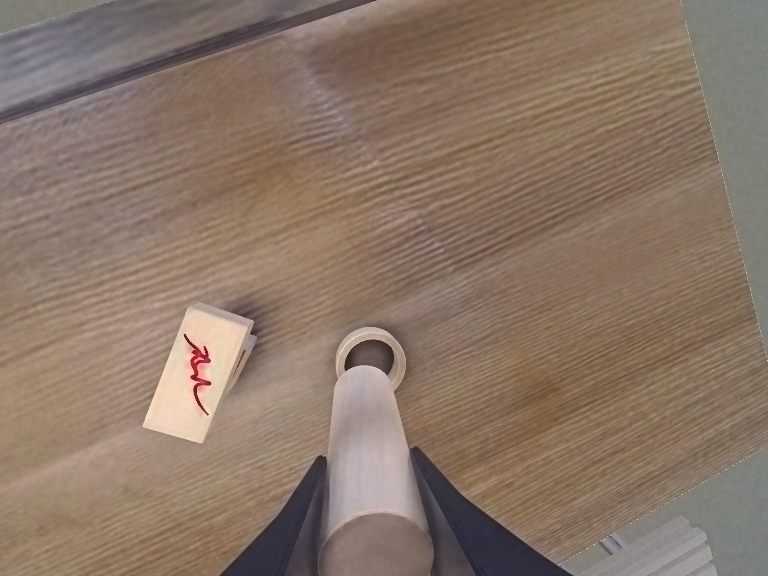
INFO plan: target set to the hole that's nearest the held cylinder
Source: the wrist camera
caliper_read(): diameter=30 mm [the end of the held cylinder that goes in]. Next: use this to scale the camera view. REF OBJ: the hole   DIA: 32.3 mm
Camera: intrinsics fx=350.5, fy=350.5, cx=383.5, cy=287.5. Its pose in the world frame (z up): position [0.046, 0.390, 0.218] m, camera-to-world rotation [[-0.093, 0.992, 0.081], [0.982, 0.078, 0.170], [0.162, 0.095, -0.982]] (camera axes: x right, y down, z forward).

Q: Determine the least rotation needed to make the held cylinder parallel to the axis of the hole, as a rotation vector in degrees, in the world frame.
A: [-4, -5, 0]
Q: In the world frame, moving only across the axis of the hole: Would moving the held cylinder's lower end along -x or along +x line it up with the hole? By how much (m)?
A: -x, 0.0043 m
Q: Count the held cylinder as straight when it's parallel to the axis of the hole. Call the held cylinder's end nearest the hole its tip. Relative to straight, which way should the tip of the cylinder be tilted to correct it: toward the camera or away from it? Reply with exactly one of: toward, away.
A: away
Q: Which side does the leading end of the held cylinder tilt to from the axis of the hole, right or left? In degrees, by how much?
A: right, 5 deg
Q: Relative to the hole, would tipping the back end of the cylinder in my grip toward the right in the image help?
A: Yes
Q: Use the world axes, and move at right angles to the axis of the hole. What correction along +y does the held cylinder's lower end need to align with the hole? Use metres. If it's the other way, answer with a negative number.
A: 0.0077
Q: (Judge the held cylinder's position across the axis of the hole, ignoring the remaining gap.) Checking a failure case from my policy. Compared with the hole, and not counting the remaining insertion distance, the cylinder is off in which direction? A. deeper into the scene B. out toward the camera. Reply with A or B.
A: A
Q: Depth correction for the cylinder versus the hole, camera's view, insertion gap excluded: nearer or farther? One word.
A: nearer
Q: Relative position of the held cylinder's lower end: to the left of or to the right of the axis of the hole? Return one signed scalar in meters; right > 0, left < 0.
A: -0.0088
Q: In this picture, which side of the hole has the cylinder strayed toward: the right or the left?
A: It has strayed toward the left.
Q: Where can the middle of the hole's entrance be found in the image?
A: [371, 366]
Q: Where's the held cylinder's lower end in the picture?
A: [363, 393]
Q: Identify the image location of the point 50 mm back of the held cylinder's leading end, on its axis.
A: [368, 457]
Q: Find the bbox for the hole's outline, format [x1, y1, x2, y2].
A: [343, 339, 399, 393]
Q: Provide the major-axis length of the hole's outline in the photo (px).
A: 57 px
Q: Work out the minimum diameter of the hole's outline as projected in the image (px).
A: 53 px
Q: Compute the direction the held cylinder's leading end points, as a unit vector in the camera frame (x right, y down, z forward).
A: [-0.09, -0.18, 0.98]
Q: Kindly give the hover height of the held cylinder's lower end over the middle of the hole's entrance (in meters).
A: 0.0302 m
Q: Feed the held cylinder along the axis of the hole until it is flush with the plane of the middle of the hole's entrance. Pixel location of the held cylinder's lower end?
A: [358, 373]
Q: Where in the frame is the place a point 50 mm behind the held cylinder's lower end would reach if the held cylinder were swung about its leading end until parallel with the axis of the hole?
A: [377, 445]
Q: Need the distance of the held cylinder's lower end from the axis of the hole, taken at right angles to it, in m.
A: 0.0089 m
